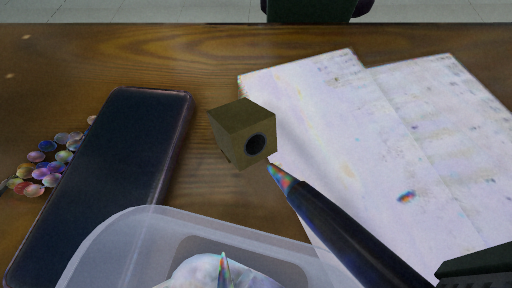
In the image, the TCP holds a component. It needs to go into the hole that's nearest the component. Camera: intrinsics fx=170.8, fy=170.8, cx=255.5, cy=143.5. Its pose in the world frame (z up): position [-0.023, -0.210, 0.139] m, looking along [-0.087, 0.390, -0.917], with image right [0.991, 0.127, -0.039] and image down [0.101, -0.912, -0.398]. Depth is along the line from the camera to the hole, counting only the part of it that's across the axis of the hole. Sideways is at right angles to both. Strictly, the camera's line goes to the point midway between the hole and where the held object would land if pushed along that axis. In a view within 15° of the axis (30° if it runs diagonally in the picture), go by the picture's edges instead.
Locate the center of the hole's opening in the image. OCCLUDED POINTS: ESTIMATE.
(255, 144)

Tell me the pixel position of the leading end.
(268, 164)

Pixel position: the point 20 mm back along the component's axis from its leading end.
(299, 194)

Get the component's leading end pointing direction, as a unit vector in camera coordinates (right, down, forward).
[-0.54, -0.48, 0.69]

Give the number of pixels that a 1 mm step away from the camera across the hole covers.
1.4

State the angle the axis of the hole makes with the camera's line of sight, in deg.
46 degrees

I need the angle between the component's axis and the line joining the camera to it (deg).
54 degrees

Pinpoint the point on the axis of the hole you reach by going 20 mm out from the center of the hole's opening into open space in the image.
(282, 168)

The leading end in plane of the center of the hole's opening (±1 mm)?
no

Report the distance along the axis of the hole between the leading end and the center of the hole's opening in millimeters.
11.2 mm

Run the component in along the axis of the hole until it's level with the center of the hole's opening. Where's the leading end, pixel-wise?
(254, 152)

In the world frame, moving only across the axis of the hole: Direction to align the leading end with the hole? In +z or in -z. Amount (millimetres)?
+z, 3.3 mm

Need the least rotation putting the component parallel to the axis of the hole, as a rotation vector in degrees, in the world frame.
[-1, -1, 0]

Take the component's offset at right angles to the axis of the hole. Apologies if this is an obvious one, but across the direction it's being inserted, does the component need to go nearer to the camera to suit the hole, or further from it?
nearer

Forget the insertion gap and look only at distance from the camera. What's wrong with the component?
Too far from the camera.

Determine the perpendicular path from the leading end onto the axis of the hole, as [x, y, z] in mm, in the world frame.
[0.2, 2.5, 3.3]

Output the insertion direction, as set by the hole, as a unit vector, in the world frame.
[-0.64, 0.63, -0.43]

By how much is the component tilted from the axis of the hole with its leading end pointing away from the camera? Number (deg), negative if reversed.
-1

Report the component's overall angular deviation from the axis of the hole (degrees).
1 degree
